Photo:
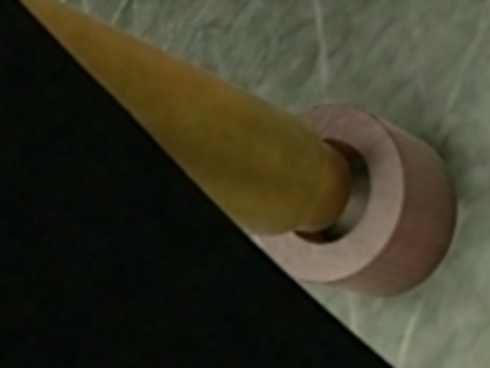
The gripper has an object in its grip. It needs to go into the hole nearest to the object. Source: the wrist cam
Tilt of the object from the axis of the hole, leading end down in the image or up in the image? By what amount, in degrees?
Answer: 1 degree up
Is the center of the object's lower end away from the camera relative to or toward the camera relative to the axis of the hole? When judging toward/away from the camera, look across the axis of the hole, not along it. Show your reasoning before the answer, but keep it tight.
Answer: Leading end at x=314, y=187, hole at x=324, y=190
Gap along the axis ≈ 2.5 mm
Pushed straight in, it lands at x=318, y=189
Its miss has a component of 5.4 px away from the camera
Scale that way ≈ 3.15 px/mm
Offset = 5.4 / 3.15 = 1.7 mm
Answer: away
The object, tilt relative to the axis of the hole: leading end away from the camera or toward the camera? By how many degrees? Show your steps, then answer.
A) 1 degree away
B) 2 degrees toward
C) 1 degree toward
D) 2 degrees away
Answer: If it were straight, the object would be seen about 33° from end-on
It's seen about 31° from end-on
Its tail end leans 33 - 31 = 2° toward the camera, so its leading end points away from the camera
Answer: D
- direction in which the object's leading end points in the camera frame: [0.51, 0.34, 0.79]
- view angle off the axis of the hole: 33 degrees
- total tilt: 3 degrees
